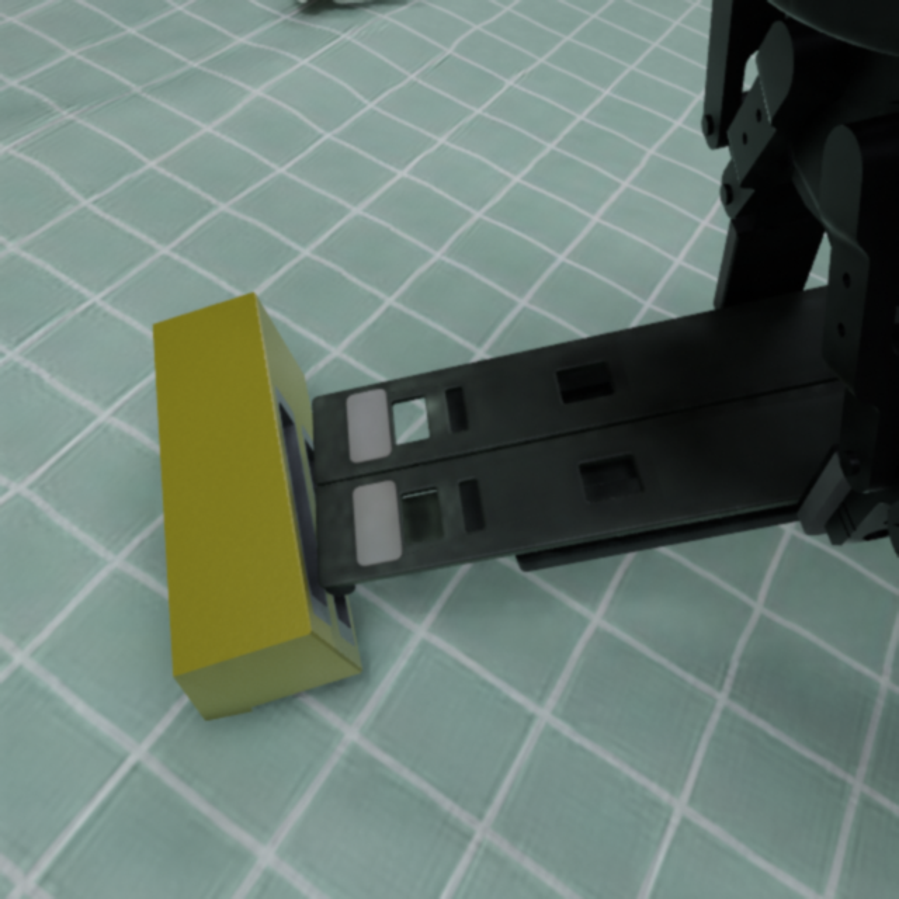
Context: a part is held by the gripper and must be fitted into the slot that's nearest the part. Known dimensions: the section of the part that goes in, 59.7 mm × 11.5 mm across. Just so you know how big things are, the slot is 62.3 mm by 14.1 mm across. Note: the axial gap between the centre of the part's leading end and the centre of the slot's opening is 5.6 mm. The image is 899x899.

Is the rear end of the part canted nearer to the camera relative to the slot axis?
yes

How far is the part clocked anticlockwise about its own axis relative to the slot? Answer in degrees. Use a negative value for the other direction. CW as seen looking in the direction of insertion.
+1

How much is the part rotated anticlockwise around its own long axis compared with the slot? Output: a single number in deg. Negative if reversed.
+1

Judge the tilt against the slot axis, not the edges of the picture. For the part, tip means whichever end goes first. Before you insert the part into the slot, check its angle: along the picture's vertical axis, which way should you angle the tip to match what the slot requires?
Down

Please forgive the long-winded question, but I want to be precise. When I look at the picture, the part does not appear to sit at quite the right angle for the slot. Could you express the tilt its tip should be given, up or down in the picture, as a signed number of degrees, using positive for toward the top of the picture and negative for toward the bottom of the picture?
-6°

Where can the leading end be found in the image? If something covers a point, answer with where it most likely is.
(320, 492)

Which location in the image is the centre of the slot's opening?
(301, 499)

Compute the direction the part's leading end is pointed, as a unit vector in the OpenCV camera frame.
[-0.97, 0.20, 0.10]

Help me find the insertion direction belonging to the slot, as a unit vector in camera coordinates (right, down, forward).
[-0.95, 0.30, 0.01]

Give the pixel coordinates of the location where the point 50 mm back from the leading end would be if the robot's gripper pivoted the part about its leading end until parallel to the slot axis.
(488, 439)

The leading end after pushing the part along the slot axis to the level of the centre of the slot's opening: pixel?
(301, 498)
